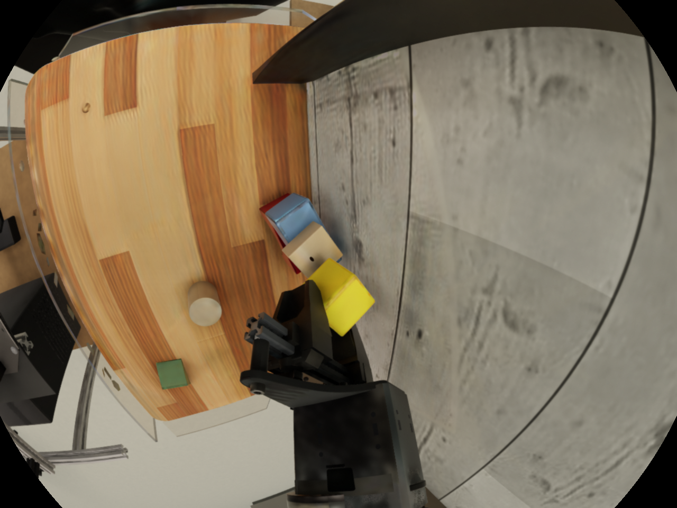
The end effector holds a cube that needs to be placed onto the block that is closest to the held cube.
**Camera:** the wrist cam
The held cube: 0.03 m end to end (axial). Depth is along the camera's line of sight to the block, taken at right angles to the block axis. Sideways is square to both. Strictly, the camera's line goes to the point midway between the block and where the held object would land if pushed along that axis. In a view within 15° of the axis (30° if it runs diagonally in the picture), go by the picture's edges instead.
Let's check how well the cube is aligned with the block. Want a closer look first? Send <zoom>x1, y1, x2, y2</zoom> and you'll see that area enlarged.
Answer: <zoom>230, 180, 410, 360</zoom>
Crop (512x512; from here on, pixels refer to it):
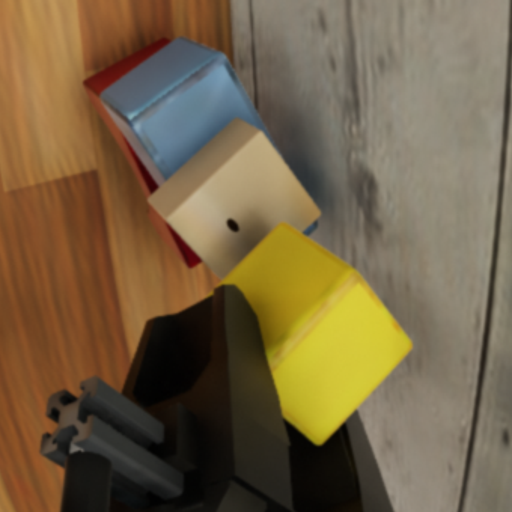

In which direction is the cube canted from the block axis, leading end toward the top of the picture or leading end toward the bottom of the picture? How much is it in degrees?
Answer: down, 1.5°

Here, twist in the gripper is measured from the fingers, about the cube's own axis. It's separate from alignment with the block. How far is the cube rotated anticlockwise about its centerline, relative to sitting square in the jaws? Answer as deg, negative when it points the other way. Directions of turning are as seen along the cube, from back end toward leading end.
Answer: -1.0

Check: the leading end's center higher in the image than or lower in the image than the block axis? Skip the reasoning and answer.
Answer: lower

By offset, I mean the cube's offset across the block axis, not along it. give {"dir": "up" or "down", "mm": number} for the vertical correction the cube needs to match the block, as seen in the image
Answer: {"dir": "up", "mm": 12.0}

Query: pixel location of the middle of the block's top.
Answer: [249, 217]

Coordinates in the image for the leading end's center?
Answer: [266, 302]

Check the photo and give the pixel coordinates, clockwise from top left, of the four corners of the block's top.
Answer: [164, 220], [262, 129], [324, 214], [237, 297]

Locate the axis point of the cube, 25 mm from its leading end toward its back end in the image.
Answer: [327, 356]

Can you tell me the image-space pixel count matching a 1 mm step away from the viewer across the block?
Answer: 3.5

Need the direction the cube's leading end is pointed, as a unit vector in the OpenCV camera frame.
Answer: [-0.53, -0.33, 0.78]

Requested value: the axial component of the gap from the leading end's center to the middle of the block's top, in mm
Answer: 14.4 mm

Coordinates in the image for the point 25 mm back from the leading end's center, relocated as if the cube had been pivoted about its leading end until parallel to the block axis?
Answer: [325, 359]

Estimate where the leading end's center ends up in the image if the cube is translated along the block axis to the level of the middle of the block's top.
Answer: [238, 275]

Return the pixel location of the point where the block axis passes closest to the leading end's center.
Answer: [279, 241]
